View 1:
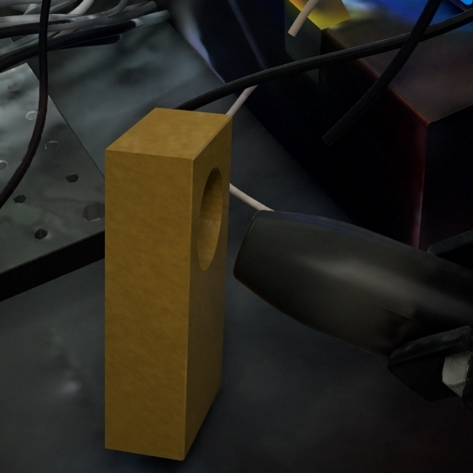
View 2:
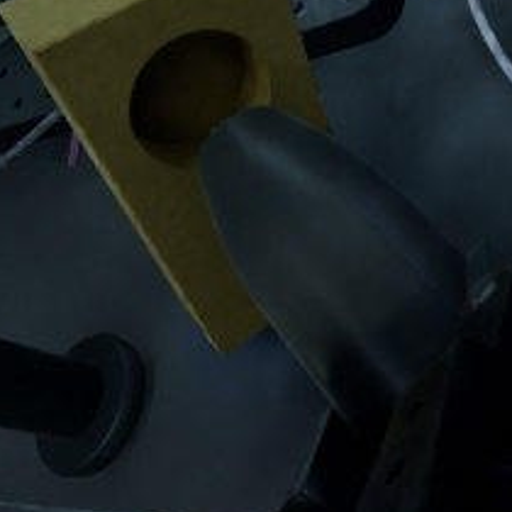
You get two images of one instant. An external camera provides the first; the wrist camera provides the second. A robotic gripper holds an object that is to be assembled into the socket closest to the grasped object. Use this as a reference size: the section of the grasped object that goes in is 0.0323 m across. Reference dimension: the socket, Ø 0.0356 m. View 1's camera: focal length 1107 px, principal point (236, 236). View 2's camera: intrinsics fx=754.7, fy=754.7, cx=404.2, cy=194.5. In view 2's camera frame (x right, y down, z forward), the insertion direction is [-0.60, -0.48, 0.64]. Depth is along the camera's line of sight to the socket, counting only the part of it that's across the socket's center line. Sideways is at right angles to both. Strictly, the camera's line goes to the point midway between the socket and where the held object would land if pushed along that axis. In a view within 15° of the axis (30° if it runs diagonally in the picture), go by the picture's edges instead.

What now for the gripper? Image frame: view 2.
Tilt the object's back end 5° toward the top of the picture and 15° nearer to the camera, pivoting on its leading end. Shift the object 1 mm toward the top of the picture and 8 mm nearer to the camera. Then guide it straight in.
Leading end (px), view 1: (244, 242)
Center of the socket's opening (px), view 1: (210, 218)
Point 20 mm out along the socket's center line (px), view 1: (267, 225)
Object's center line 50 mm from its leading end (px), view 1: (380, 295)
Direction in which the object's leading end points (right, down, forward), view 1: [-0.93, -0.36, 0.09]
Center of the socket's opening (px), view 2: (204, 101)
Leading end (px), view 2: (242, 145)
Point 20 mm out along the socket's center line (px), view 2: (243, 138)
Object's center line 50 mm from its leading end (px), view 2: (372, 295)
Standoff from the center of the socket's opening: 12 mm
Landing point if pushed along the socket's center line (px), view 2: (219, 124)
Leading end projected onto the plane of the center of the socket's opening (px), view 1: (210, 238)
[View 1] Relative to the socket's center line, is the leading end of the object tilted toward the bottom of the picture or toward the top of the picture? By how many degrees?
Up, 14°
